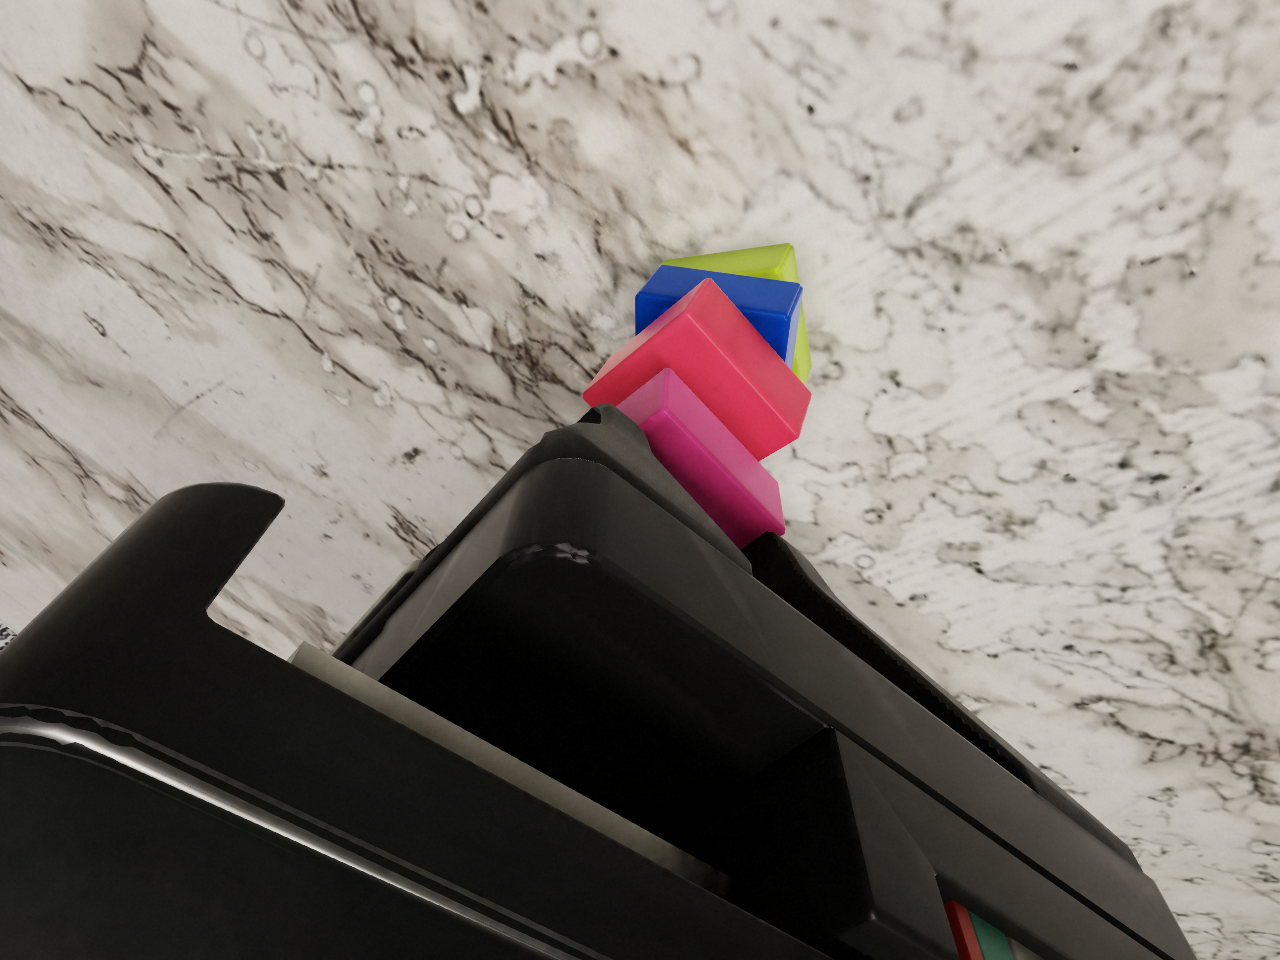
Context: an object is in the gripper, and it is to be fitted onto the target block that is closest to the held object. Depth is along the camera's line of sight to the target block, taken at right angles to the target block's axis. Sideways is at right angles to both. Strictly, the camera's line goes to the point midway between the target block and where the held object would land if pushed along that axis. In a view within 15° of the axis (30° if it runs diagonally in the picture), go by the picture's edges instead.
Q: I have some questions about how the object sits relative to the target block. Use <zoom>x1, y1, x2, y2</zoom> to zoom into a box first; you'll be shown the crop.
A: <zoom>470, 200, 860, 590</zoom>
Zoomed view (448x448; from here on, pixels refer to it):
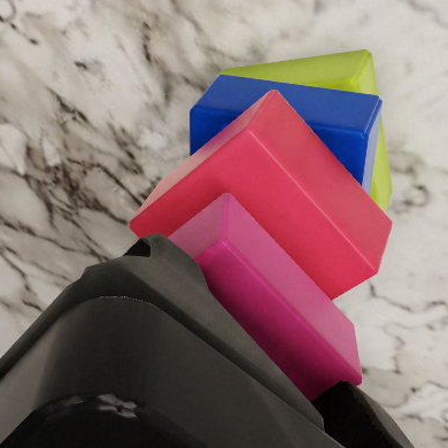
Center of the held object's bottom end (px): (217, 315)
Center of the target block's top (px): (247, 249)
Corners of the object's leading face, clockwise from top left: (79, 305), (227, 188), (356, 325), (208, 421)
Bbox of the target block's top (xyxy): [123, 124, 382, 353]
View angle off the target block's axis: 36°
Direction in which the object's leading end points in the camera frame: [0.06, -0.55, 0.83]
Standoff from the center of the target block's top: 12.1 mm
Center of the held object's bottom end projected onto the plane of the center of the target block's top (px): (239, 272)

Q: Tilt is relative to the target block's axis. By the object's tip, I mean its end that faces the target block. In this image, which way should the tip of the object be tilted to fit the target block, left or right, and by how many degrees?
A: Right, 13 degrees

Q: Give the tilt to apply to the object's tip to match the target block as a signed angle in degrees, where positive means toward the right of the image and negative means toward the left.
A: +13°

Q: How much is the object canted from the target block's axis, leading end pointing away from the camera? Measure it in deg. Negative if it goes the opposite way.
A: 10

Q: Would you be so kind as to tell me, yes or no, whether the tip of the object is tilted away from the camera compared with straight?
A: Yes

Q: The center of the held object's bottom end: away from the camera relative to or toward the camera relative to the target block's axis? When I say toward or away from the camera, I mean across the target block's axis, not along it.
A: Away

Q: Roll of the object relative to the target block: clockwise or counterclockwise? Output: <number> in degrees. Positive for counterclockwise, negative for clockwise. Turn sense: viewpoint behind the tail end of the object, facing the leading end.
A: -3
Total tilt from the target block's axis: 16°
